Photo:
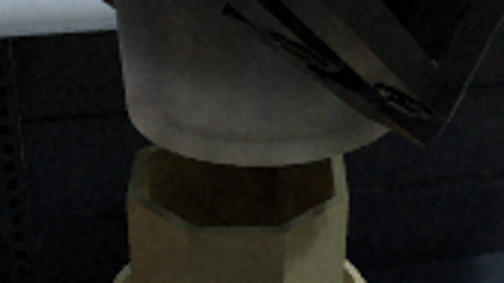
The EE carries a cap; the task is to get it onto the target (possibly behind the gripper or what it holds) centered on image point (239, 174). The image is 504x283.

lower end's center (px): (269, 95)
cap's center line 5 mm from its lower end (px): (267, 56)
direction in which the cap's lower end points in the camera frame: [0.00, 0.85, 0.52]
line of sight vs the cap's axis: 62.6°
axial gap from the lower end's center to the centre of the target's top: 0.0084 m
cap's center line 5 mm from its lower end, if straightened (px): (270, 55)
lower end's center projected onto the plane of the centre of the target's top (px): (268, 158)

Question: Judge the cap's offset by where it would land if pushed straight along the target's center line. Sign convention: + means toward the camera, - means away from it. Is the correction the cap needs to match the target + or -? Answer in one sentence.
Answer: The correction is +.

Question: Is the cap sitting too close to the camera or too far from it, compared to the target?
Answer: Too far

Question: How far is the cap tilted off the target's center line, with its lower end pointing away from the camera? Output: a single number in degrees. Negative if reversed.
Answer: 1.2

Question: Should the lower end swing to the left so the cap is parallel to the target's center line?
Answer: yes

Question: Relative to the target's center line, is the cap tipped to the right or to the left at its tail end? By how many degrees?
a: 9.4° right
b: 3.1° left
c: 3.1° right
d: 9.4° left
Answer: b
